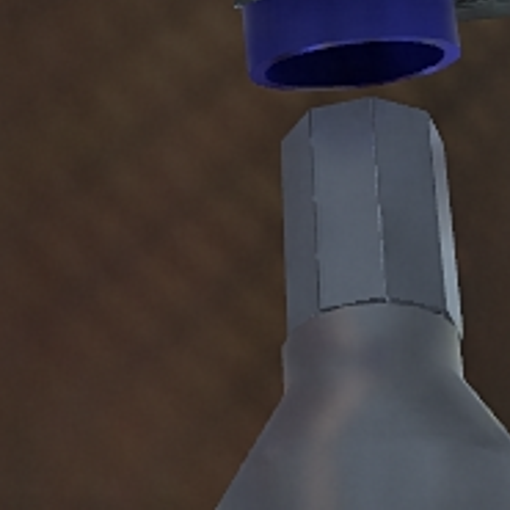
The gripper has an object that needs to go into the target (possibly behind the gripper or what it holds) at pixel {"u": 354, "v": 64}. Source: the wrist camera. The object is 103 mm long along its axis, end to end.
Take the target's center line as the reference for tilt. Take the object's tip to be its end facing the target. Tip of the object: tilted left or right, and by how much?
Right by 1.9°
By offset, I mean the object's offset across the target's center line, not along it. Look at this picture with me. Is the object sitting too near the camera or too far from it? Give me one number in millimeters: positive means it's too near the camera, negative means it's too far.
-4.5 mm
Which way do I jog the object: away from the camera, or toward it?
toward
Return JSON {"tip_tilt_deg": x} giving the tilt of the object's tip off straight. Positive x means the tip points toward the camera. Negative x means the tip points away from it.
{"tip_tilt_deg": -22.3}
